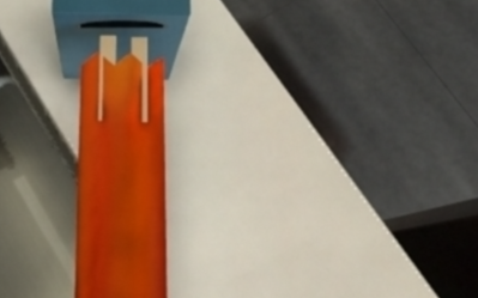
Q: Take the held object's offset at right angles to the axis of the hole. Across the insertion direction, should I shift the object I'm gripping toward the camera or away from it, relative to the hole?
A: I should shift it away from the camera.
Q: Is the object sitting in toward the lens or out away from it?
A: in
